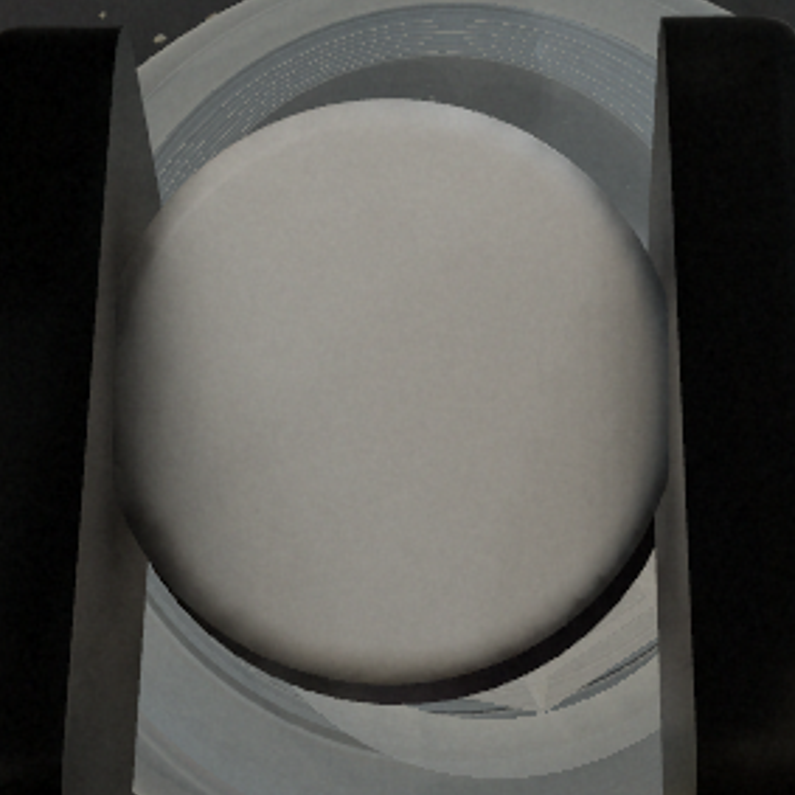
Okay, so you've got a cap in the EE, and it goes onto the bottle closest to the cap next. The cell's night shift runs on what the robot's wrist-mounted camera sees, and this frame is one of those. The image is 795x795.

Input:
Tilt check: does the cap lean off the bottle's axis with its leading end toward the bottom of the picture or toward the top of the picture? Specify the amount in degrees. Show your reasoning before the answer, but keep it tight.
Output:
Leading end at (398, 415)
10 mm back along its center line: (392, 397)
If it were straight, that would be at (399, 428)
The difference has a component of 31.2 px toward the top of the picture
At about 22.24 px/mm, that's 31.2 / 22.24 = 1.4 mm
Its back end leans asin(1.4 / 10) = 8° that way, so its leading end points toward the bottom of the picture
=> Down, 8 degrees
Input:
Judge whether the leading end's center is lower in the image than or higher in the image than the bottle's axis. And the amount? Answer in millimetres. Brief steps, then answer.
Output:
Leading end at (398, 415), bottle at (500, 495)
Gap along the axis ≈ 3.0 mm
Pushed straight on, it lands at (398, 411)
Its miss has a component of 84.2 px toward the top of the picture
Scale that way ≈ 20.46 px/mm
Offset = 84.2 / 20.46 = 4.1 mm
=> Higher, 4.1 mm
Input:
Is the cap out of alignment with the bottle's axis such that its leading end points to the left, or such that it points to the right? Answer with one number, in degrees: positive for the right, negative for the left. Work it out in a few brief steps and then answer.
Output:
Leading end at (398, 415)
10 mm back along its center line: (392, 397)
If it were straight, that would be at (399, 428)
The difference has a component of 7.1 px to the left
At about 22.23 px/mm, that's 7.1 / 22.23 = 0.3 mm
Its back end leans asin(0.3 / 10) = 2° that way, so its leading end points to the right
=> 2
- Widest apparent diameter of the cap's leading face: 573 px
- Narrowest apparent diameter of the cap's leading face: 567 px
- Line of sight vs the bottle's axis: 5 degrees
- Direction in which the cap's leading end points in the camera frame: [0.02, 0.15, 0.99]
